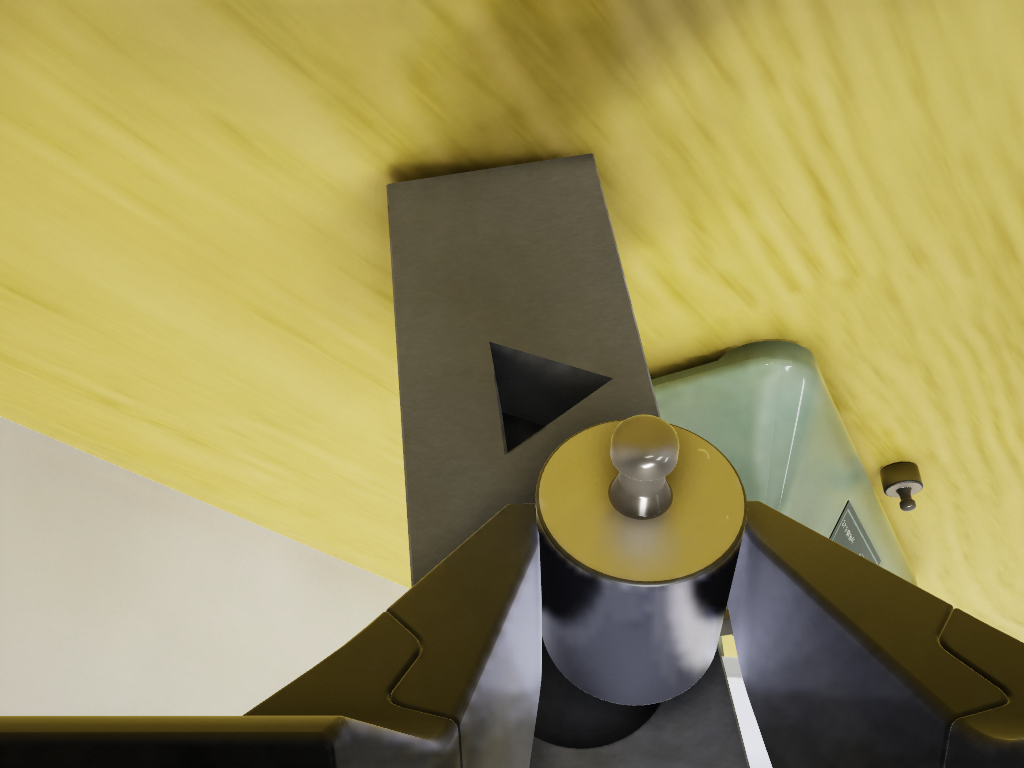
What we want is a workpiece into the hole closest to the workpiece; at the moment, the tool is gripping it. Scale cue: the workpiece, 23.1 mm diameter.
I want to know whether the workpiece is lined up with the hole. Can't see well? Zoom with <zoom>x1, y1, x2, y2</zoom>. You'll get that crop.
<zoom>300, 208, 860, 768</zoom>
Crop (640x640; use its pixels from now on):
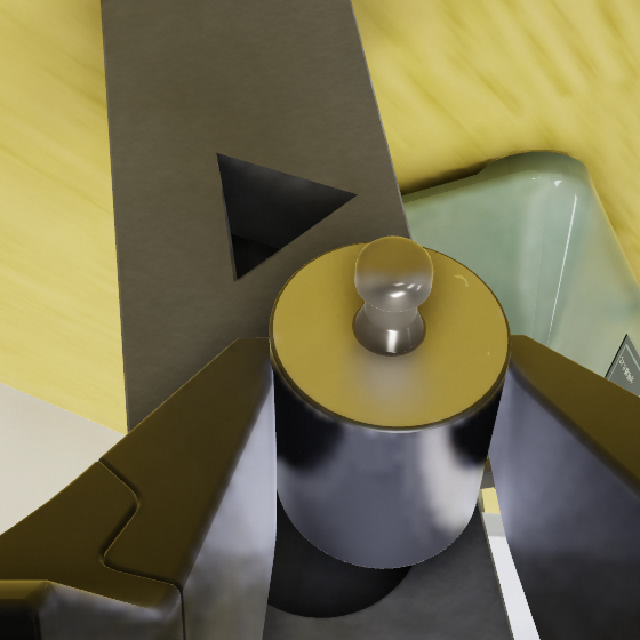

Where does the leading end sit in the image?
(375, 473)

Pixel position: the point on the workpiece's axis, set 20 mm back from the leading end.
(385, 369)

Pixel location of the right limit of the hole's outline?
(427, 508)

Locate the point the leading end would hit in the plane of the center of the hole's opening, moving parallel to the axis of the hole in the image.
(375, 480)

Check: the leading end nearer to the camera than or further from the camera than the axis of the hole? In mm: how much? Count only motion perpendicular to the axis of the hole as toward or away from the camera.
3 mm further

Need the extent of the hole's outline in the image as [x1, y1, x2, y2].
[211, 402, 427, 617]

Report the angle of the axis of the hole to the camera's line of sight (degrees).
16

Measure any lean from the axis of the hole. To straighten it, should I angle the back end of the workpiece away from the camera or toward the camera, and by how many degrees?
Toward the camera, 12 degrees

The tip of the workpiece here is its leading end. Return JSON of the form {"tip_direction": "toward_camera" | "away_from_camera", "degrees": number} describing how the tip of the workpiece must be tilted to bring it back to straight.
{"tip_direction": "away_from_camera", "degrees": 12}

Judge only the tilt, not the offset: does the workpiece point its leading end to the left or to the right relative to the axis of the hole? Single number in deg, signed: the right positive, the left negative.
-1

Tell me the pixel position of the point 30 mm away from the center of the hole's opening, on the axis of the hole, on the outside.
(311, 406)

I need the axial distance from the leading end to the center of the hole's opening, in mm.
3

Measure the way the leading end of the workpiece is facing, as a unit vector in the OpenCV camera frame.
[0.04, 0.71, 0.70]
